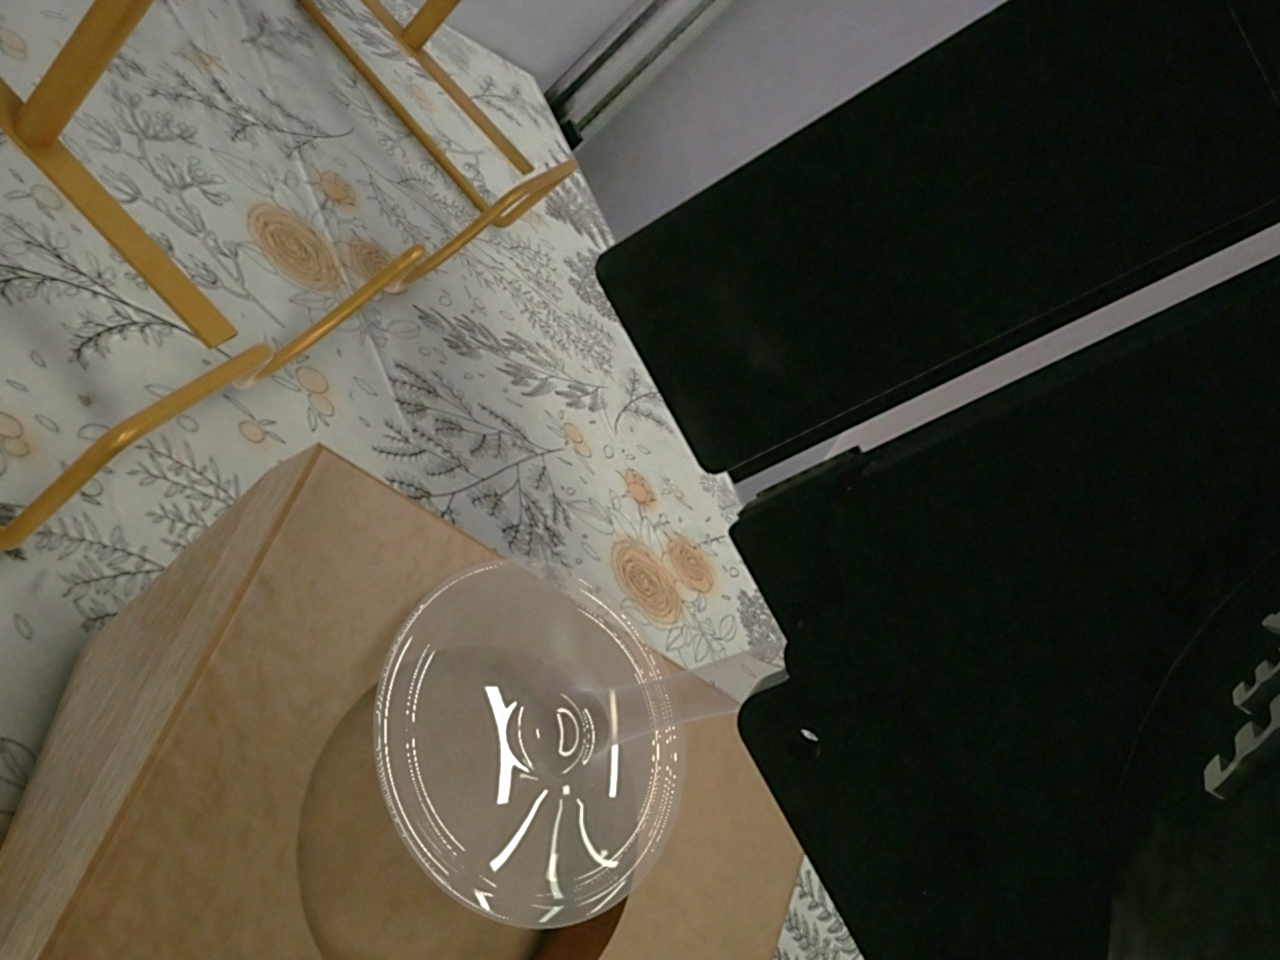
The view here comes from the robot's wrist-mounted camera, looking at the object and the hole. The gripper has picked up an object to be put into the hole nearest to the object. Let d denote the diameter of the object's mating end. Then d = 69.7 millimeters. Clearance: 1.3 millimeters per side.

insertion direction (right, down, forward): [-0.56, 0.18, 0.81]
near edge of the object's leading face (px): [370, 725]
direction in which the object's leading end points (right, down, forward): [-0.60, 0.29, 0.74]
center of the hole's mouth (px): [481, 836]
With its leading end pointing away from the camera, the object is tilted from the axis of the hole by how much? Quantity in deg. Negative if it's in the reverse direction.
-3
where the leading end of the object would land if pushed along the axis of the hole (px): [517, 737]
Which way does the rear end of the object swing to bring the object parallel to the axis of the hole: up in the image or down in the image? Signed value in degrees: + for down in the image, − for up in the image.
7
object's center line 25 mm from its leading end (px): [614, 715]
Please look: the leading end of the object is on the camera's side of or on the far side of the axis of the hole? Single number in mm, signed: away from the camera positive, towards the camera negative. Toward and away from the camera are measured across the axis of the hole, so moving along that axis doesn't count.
6.7
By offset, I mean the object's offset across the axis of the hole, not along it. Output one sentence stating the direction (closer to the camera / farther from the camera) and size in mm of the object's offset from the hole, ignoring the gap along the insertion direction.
The object is 6.7 mm farther from the camera.
